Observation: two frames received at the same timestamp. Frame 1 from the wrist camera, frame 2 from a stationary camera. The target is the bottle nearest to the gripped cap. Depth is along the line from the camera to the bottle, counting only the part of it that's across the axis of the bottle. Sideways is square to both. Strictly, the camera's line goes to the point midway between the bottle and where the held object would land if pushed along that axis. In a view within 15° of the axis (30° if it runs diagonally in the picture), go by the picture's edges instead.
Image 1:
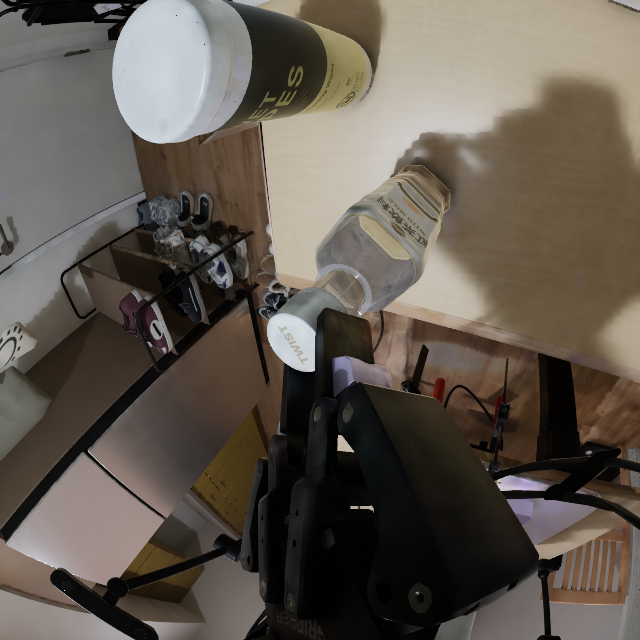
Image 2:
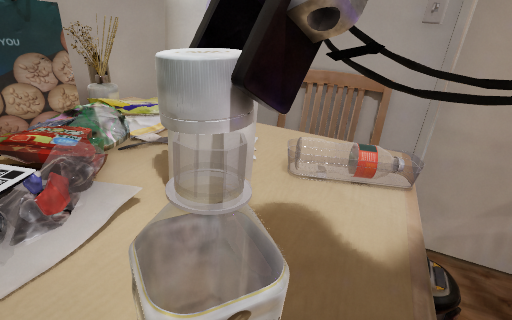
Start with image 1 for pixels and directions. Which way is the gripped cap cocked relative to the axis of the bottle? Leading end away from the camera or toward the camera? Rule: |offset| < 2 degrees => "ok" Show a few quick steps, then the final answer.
If it were straight, the gripped cap would be seen about 46° from end-on
It's seen about 45° from end-on
Its back end leans 46 - 45 = 1° toward the camera, so its leading end points away from the camera
=> ok
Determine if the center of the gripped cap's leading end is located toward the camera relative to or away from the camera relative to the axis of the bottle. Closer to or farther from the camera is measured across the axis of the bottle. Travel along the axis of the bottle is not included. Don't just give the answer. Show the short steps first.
Image 1: leading end at (320, 318), bottle at (325, 313)
Image 2: leading end at (208, 118), bottle at (210, 137)
Let g be the gap along the axis, d the offset away from image 1's camera, and s the offset to the right in image 1
s ≈ -0.3 mm
In image 1 it looks 3.4 mm out along the axis: 0.71 g + 0.71 d = 3.4
In image 2 it looks 6.5 mm out along the axis: 0.94 g - 0.3 d + 0.16 s = 6.5
Solving: g = 6.4 mm, d = -1.7 mm
=> toward
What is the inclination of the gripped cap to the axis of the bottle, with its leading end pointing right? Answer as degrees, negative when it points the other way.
5
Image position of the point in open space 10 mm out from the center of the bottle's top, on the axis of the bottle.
(315, 325)
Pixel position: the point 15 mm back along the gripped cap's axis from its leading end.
(302, 336)
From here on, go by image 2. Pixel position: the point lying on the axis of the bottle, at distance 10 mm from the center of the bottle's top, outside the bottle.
(211, 109)
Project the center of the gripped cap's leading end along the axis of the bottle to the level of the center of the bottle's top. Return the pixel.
(207, 135)
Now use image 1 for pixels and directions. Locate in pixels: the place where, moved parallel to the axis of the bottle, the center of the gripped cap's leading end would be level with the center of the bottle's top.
(326, 311)
